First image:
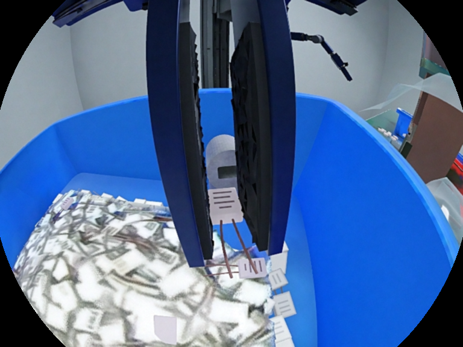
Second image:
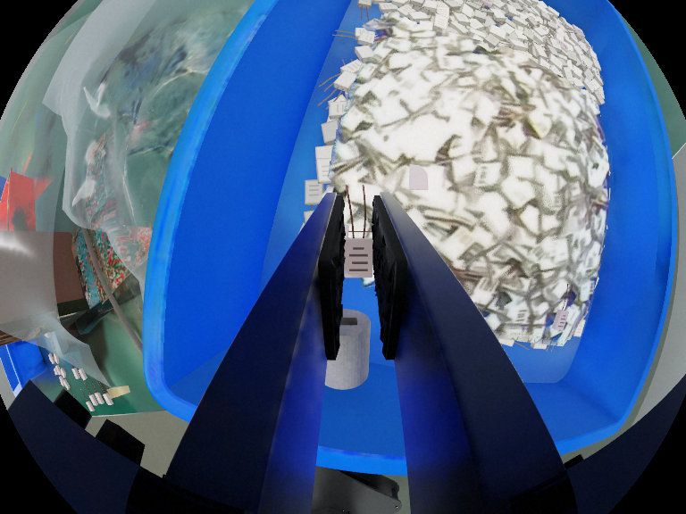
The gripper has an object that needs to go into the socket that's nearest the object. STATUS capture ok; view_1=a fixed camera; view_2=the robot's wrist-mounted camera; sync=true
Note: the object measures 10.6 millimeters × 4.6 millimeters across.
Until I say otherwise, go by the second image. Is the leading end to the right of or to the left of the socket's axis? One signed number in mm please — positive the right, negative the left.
6.6

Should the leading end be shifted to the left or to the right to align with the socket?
left

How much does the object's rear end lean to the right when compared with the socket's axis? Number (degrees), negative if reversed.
0

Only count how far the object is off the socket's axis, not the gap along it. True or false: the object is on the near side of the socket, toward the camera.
True

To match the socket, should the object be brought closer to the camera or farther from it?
Farther

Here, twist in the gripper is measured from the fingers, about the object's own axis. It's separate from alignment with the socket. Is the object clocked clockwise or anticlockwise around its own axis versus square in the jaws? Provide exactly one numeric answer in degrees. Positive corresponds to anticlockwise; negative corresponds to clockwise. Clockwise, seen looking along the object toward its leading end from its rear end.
-2
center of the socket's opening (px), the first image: [230, 171]
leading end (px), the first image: [221, 192]
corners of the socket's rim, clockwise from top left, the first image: [217, 167], [242, 164], [242, 176], [218, 179]
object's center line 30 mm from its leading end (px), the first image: [235, 261]
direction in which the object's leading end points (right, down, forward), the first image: [-0.16, -0.48, 0.86]
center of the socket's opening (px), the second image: [342, 321]
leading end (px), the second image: [358, 276]
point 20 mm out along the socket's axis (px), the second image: [341, 276]
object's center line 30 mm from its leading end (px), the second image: [358, 196]
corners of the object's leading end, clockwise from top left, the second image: [345, 274], [372, 274], [372, 278], [344, 278]
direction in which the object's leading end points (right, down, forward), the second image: [0.02, 0.97, 0.23]
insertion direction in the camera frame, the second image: [0.01, 0.97, 0.25]
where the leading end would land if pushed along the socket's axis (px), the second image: [358, 324]
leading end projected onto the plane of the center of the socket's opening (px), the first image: [216, 168]
